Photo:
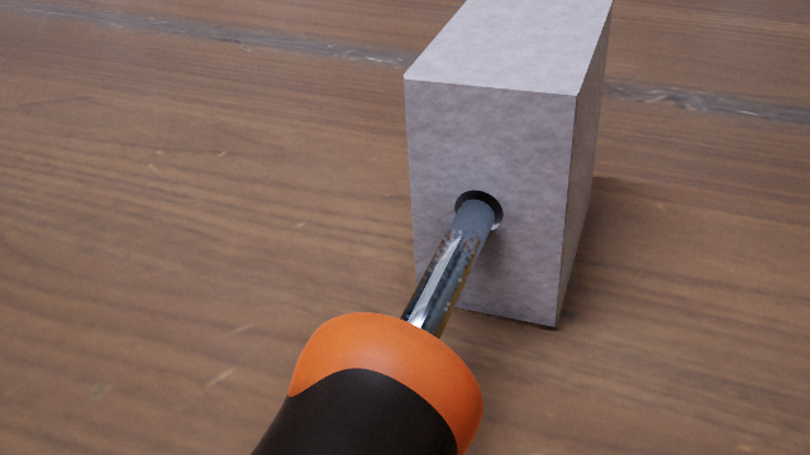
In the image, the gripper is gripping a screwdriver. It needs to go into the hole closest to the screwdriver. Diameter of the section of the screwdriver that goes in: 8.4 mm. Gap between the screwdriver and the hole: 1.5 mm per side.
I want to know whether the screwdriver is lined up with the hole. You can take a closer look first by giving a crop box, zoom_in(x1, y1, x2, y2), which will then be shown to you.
zoom_in(410, 150, 540, 280)
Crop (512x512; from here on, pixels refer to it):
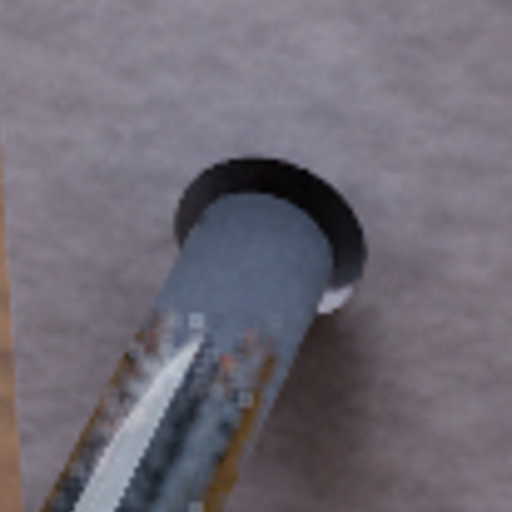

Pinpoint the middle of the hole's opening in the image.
x=269, y=240

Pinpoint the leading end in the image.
x=263, y=250

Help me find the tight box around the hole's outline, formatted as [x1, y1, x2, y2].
[174, 156, 365, 321]

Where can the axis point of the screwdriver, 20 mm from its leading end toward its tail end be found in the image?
x=152, y=473

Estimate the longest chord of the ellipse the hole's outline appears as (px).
198 px

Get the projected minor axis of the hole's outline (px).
156 px

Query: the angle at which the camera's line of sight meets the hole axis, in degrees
37 degrees

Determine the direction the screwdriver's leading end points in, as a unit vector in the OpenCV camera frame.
[0.36, -0.59, 0.72]

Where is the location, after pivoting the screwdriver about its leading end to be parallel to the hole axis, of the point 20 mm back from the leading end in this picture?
x=161, y=463

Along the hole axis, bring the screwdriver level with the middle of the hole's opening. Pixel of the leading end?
x=270, y=234

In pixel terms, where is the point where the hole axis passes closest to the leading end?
x=261, y=256

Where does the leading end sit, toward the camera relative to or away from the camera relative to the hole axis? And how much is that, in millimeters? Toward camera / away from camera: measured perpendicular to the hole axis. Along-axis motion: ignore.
toward, 0.4 mm

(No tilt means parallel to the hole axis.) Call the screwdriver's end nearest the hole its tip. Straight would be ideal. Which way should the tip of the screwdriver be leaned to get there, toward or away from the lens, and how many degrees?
Away from the lens, 3°

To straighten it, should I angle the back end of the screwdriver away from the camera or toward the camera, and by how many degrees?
Toward the camera, 3 degrees

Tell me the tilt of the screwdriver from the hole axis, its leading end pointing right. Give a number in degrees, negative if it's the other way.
1
